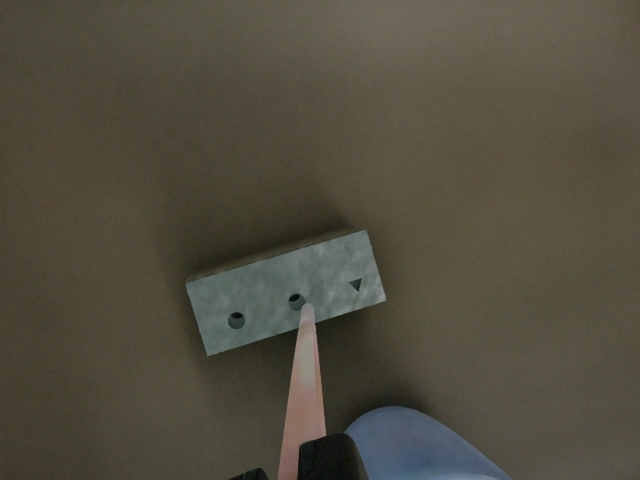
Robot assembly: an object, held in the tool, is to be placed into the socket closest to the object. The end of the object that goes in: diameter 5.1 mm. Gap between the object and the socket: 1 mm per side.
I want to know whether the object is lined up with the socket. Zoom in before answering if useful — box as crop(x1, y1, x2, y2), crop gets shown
crop(230, 250, 330, 350)
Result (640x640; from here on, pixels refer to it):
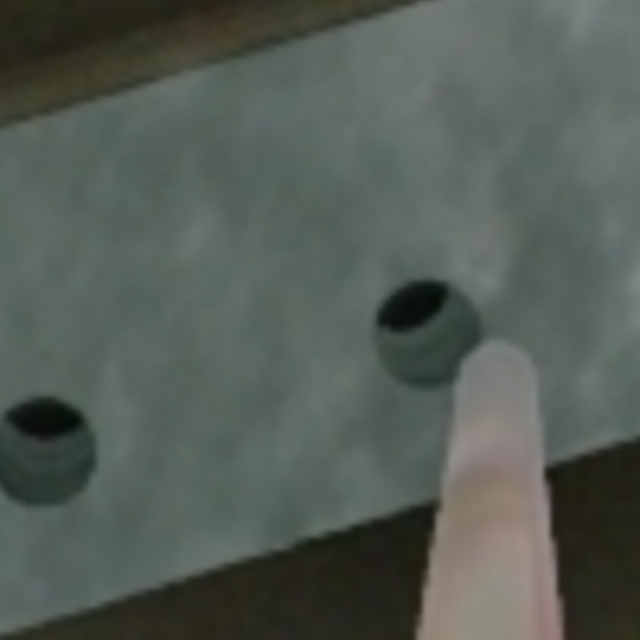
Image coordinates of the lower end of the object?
(497, 375)
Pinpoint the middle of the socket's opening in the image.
(428, 334)
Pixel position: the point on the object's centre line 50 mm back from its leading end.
(494, 510)
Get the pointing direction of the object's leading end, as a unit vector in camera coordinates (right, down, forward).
[-0.02, -0.04, 1.00]
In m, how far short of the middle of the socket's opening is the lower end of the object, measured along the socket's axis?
Hard to tell from nearly end-on: probably 0.0000 to 0.0130 m. A look from the side would help.
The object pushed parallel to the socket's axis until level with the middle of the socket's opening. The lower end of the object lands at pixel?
(486, 358)
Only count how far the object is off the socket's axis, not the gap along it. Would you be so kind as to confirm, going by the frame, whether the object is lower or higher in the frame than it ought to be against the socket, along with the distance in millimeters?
Lower, 1.6 mm
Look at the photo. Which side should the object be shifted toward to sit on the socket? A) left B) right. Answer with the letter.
A
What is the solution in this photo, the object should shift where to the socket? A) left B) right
A
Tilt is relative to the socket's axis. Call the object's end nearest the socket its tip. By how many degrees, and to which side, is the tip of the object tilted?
5° to the right
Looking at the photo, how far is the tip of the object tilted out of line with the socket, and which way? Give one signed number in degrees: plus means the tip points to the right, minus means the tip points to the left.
5°
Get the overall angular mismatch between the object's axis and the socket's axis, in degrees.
5 degrees
